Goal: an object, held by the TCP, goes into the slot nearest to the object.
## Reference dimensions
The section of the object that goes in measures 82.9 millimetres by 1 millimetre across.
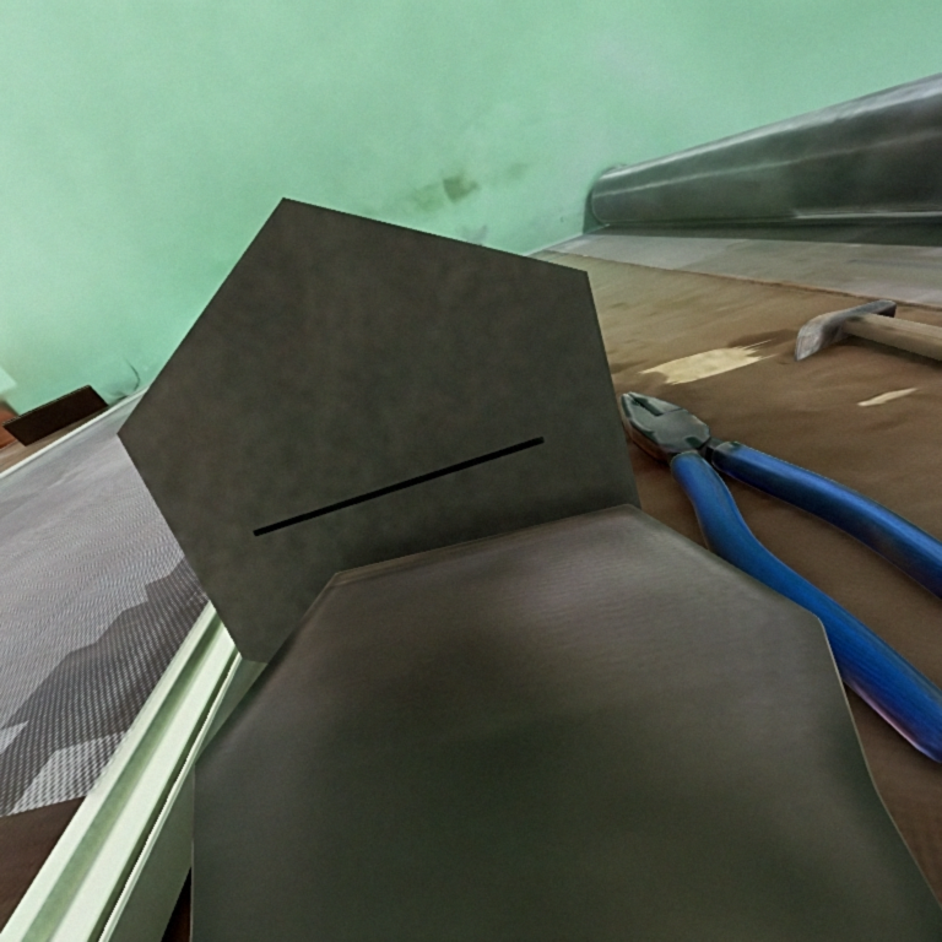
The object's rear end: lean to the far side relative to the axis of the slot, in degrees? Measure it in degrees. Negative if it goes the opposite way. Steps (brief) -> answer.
If it were straight, the object would be seen about 24° from end-on
It's seen about 17° from end-on
Its rear end leans 24 - 17 = 7° to the near side, so its leading end points to the far side
So: -7
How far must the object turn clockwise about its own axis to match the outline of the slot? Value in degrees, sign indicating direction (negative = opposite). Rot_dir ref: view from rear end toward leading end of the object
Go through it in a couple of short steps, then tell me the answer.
Across its leading end, its midline runs from (336, 574) to (628, 504)
Matched to the slot, that would run from (340, 586) to (625, 492)
So it's rolled about 5° clockwise
So: -5
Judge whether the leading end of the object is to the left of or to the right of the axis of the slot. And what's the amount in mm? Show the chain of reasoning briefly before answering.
Leading end at (481, 539), slot at (396, 487)
Gap along the axis ≈ 3.3 mm
Pushed straight in, it lands at (481, 534)
Its miss has a component of 90.2 px right
Scale that way ≈ 3.61 px/mm
Offset = 90.2 / 3.61 = 25.0 mm
So: Right, 25.0 mm
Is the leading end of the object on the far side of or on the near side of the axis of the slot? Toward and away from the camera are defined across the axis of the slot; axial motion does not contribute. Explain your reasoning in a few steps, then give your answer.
Leading end at (481, 539), slot at (396, 487)
Gap along the axis ≈ 3.3 mm
Pushed straight in, it lands at (481, 534)
Its miss has a component of 37.0 px to the far side
Scale that way ≈ 3.4 px/mm
Offset = 37.0 / 3.4 = 10.9 mm
So: Far side
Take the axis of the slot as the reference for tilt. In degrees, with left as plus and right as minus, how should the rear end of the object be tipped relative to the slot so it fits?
-2°
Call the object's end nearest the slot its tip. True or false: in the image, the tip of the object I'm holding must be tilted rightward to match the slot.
False
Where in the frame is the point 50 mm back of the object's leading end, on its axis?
(496, 634)
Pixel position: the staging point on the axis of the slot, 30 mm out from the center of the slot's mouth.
(373, 530)
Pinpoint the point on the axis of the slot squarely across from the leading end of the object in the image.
(394, 491)
